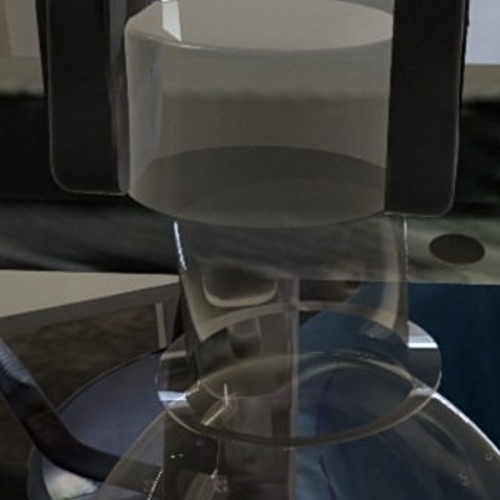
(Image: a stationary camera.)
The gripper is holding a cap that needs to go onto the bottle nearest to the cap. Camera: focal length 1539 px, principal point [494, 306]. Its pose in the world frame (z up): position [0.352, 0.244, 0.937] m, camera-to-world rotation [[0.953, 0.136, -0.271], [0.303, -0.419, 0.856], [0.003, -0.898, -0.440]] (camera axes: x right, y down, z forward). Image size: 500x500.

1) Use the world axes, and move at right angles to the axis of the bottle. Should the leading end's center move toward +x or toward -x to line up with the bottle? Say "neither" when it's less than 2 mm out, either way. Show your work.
Move to the right ≈ 2.4 mm, along [0.90, 0.44, 0.00]
Move away from the viewer ≈ 2.9 mm, along [-0.44, 0.90, 0.00]
x: 2.4 × 0.9 + 2.9 × -0.44 = 0.9 mm
Answer: neither
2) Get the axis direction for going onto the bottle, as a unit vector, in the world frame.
[0.00, 0.00, -1.00]
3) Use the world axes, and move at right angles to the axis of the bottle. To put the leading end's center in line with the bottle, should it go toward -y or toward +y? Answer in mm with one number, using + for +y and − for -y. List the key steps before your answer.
Move to the right ≈ 2.4 mm, along [0.90, 0.44, 0.00]
Move away from the viewer ≈ 2.9 mm, along [-0.44, 0.90, 0.00]
y: 2.4 × 0.44 + 2.9 × 0.9 = 3.7 mm
Answer: 3.7
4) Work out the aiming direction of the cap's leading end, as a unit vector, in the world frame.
[-0.03, -0.09, -1.00]
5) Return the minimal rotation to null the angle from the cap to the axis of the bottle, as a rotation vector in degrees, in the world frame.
[5, -2, 0]
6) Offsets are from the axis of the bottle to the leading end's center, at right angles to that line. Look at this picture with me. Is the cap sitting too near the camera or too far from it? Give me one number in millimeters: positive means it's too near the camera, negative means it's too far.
+2.9 mm
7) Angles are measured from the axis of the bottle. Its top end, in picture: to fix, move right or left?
left
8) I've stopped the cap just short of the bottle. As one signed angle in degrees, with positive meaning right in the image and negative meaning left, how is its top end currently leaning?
4°
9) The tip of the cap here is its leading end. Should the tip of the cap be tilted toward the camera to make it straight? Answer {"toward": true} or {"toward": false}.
{"toward": false}
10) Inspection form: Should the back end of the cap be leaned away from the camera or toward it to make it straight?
The back end should be leaned 4° toward the camera.
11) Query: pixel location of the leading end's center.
[265, 183]
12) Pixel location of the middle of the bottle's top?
[299, 359]
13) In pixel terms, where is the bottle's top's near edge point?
[304, 431]
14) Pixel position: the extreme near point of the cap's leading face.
[268, 227]
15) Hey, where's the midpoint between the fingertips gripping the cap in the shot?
[264, 180]
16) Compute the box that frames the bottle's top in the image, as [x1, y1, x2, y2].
[154, 297, 440, 431]
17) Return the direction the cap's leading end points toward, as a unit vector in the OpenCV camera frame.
[-0.06, 0.93, 0.37]
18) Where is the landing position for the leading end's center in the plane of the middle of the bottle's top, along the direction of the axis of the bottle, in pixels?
[278, 372]
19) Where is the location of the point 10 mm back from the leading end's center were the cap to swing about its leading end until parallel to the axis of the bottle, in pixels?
[259, 94]
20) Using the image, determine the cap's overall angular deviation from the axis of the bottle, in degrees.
6
